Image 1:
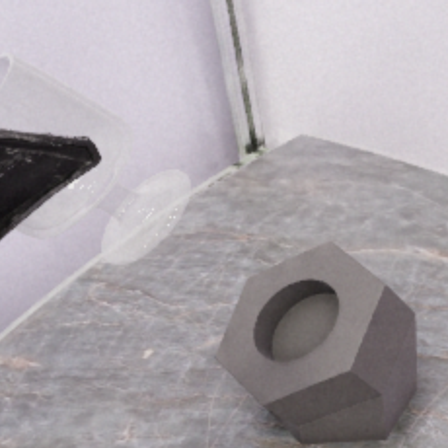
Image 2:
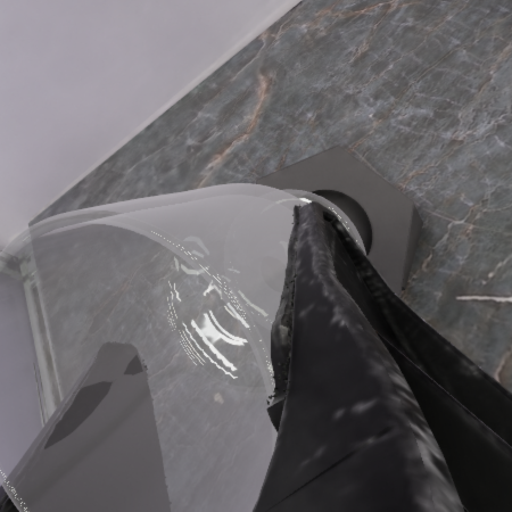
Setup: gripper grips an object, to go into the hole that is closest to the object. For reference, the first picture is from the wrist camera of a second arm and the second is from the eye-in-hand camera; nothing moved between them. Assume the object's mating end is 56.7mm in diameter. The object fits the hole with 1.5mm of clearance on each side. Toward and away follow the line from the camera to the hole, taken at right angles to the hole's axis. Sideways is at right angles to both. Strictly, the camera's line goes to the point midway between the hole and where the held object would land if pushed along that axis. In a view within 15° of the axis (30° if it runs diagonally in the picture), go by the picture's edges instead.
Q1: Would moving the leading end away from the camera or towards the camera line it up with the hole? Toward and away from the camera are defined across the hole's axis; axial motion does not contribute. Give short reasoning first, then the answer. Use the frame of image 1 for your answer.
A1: Leading end at x=148, y=218, hole at x=295, y=319
Gap along the axis ≈ 141.9 mm
Pushed straight in, it lands at x=302, y=323
Its miss has a component of 7.7 px towards the camera
Scale that way ≈ 1.16 px/mm
Offset = 7.7 / 1.16 = 6.6 mm
Final answer: away
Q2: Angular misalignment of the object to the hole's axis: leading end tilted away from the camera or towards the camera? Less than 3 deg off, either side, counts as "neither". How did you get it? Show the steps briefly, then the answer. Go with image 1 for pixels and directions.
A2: If it were straight, the object would be seen about 55° from end-on
It's seen about 62° from end-on
Its tail end leans 62 - 55 = 7° away from the camera, so its leading end points towards the camera
Final answer: towards
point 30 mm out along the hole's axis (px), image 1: x=267, y=300
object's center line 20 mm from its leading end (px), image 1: x=118, y=201
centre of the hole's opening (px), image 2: x=325, y=234
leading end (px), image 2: x=293, y=262
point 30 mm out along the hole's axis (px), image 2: x=319, y=239
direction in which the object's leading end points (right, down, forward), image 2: [0.39, -0.07, 0.92]
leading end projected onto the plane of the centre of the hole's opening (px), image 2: x=333, y=228
